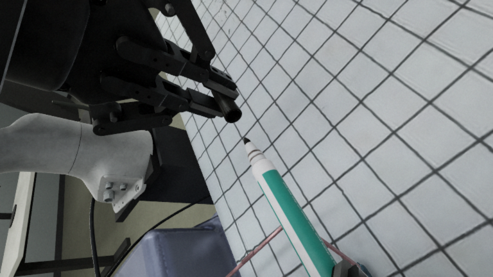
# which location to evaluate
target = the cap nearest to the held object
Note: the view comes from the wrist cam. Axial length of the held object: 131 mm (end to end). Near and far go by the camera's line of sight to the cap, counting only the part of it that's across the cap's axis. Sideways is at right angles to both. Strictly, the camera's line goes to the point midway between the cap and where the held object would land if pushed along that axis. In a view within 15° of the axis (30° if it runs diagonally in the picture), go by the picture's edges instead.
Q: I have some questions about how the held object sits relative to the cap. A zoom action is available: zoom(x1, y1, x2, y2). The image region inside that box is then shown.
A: zoom(190, 80, 290, 180)
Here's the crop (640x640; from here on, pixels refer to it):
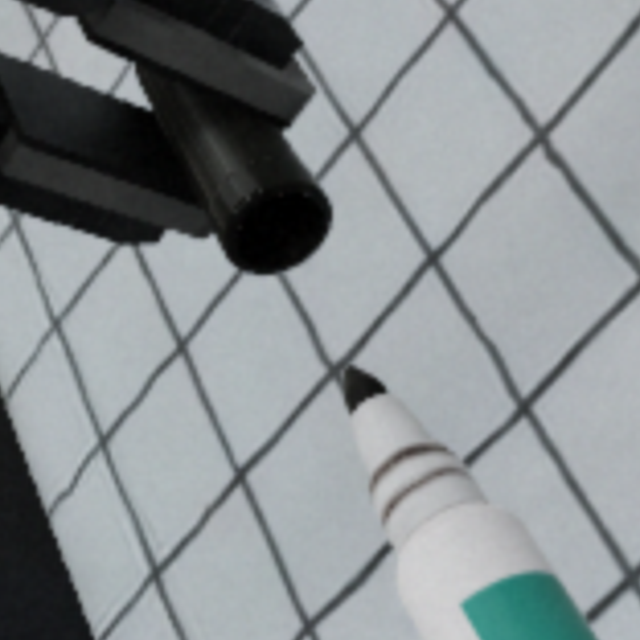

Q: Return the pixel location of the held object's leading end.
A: (349, 369)

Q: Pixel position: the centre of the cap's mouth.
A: (279, 231)

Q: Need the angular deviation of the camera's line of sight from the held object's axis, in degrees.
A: 51 deg

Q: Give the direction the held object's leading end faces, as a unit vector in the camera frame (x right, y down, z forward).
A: [-0.40, -0.67, 0.62]

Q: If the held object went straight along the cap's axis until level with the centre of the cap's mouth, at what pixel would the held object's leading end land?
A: (263, 224)

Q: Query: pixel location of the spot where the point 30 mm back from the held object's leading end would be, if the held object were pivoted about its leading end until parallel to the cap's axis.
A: (453, 546)

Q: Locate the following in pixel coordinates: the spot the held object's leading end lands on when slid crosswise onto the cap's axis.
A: (365, 375)

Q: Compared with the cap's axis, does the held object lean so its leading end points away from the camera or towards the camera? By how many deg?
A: towards, 1 deg

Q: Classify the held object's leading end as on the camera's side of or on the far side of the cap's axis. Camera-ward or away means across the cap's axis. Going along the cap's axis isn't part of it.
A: camera's side

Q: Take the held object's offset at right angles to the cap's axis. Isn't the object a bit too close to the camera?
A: Yes
